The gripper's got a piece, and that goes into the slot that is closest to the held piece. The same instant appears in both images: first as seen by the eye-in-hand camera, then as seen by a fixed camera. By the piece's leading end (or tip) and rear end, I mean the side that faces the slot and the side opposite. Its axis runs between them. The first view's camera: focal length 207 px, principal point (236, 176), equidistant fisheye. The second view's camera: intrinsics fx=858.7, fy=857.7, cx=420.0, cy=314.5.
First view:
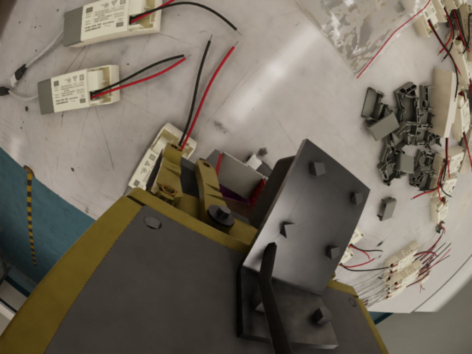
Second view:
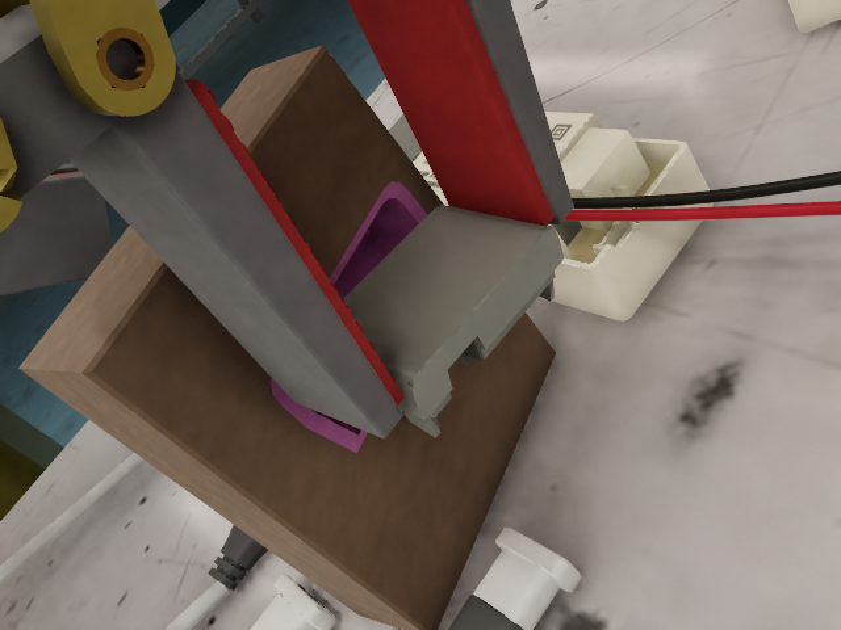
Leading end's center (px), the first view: (228, 186)
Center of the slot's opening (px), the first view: (227, 190)
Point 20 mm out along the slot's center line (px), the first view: (235, 172)
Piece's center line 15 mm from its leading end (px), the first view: (237, 172)
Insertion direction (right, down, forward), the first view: [-0.38, 0.83, 0.41]
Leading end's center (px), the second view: (392, 300)
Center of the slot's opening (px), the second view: (372, 314)
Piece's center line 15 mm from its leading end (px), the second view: (455, 320)
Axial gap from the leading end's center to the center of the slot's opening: 6.7 mm
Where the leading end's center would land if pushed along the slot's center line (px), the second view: (366, 301)
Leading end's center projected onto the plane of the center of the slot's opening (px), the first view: (226, 192)

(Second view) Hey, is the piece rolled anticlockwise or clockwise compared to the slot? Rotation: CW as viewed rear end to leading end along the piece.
Clockwise

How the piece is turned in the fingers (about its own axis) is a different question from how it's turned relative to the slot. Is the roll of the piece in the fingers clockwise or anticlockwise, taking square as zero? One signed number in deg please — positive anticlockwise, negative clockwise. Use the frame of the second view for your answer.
-3

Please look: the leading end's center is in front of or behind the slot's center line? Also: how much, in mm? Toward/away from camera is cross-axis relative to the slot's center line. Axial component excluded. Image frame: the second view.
1.4 mm in front

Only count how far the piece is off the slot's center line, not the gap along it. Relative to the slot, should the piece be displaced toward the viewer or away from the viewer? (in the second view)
Away from the viewer

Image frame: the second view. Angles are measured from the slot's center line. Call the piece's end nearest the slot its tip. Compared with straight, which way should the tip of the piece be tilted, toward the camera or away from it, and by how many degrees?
Away from the camera, 2°

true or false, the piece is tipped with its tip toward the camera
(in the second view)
true

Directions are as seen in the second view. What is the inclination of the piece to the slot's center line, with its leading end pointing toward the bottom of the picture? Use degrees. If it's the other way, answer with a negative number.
-15
